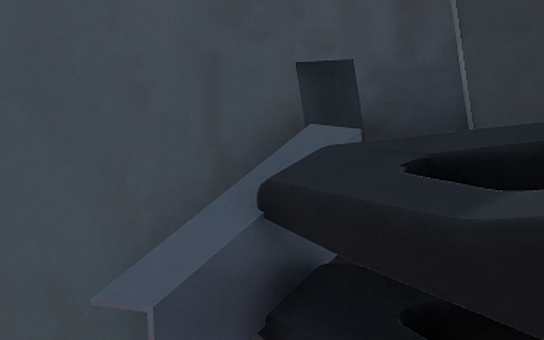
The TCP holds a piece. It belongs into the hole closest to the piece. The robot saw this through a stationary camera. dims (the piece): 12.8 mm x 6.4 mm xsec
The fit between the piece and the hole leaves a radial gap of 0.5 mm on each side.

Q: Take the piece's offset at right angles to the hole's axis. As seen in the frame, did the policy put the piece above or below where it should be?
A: Below

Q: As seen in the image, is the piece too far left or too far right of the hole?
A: Too far right

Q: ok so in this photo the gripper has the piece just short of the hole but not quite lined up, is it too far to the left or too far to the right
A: too far to the right

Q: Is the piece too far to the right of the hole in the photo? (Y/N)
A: Y

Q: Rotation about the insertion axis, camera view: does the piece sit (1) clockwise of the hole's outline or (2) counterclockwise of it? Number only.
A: 1

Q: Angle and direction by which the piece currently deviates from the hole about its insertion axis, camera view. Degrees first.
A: 8° clockwise

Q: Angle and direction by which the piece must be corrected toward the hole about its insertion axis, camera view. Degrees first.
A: 8° counterclockwise
